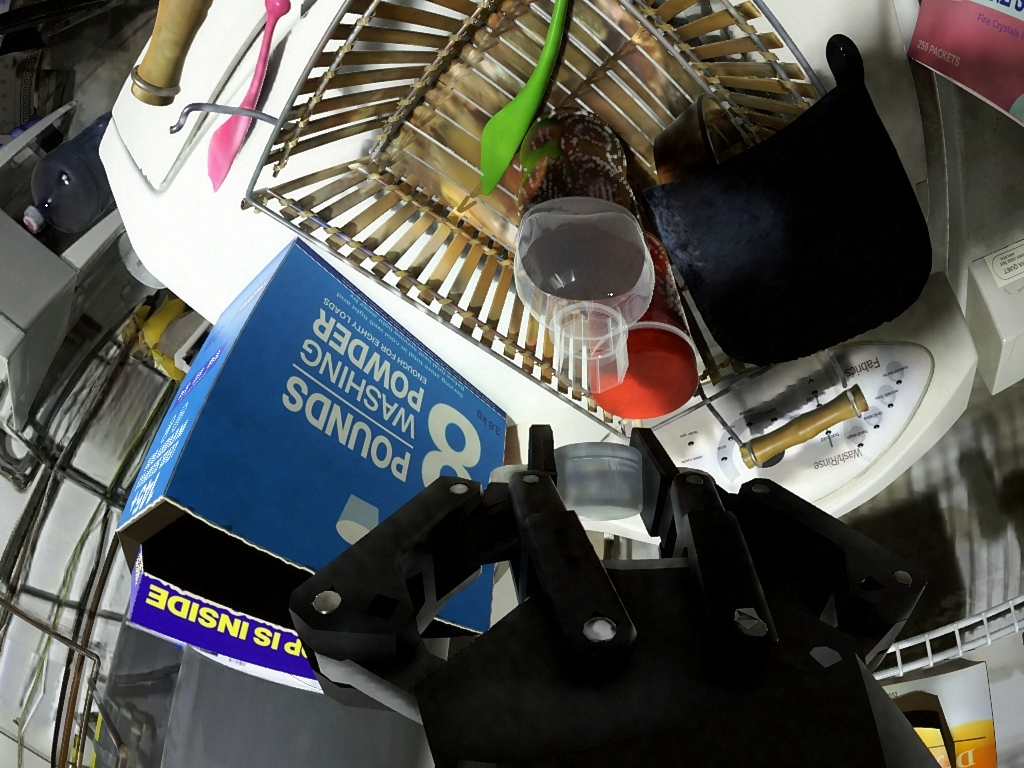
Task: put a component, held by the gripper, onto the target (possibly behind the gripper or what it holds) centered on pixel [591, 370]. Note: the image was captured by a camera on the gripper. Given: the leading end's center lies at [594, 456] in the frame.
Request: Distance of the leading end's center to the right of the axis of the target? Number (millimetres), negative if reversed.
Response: 0.4
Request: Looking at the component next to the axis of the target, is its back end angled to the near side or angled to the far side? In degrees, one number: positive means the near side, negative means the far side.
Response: -13.9
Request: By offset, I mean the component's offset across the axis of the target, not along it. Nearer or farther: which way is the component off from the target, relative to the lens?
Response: Farther
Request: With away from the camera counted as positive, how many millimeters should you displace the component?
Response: -7.1 mm
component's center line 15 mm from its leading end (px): [595, 501]
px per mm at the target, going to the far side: 1.9
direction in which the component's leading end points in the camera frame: [0.05, -0.90, 0.43]
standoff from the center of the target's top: 31.3 mm
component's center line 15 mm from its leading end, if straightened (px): [595, 497]
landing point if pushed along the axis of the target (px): [592, 383]
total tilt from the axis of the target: 13.9°
